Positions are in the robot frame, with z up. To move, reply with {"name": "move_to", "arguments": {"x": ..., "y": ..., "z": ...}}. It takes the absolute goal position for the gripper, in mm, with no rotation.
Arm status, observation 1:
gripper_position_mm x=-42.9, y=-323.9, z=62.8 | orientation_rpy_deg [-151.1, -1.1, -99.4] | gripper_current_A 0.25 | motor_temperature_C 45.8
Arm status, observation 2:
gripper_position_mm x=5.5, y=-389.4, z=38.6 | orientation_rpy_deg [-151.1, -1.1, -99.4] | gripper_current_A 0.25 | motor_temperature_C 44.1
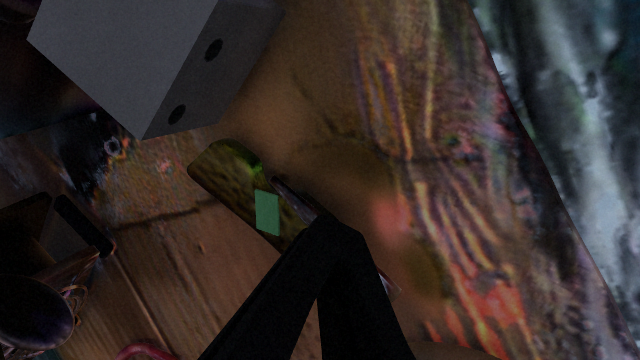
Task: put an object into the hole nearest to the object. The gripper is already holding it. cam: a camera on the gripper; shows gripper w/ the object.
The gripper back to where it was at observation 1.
{"name": "move_to", "arguments": {"x": -42.9, "y": -323.9, "z": 62.8}}
